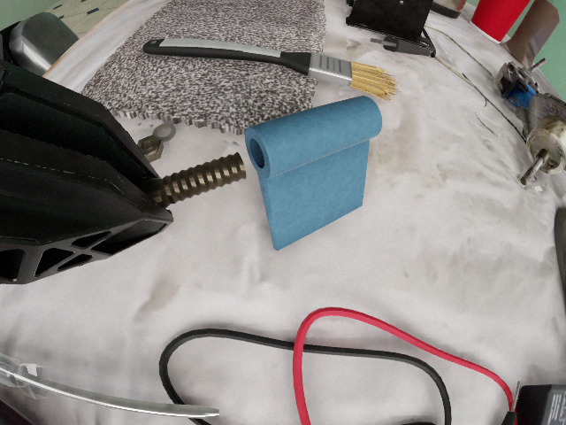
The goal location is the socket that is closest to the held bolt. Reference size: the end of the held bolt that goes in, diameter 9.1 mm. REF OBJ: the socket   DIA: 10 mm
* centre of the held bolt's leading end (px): (240, 165)
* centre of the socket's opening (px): (256, 153)
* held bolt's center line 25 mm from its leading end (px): (157, 194)
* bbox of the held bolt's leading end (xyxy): [235, 152, 246, 179]
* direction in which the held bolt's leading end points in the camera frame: [0.89, -0.34, 0.30]
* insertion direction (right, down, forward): [0.85, -0.40, 0.34]
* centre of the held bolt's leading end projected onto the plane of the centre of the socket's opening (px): (263, 157)
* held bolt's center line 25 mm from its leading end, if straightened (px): (159, 199)

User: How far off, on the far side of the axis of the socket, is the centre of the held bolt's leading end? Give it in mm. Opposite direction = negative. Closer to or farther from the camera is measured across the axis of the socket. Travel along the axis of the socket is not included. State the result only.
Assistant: -4.5

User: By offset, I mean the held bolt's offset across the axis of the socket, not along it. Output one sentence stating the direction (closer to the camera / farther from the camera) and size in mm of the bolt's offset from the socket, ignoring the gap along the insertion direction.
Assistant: The bolt is 4.5 mm closer to the camera.

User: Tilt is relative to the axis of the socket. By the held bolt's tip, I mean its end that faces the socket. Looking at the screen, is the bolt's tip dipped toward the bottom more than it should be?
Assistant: Yes

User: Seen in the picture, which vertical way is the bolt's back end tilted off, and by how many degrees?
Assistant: Up, 4°
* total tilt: 4°
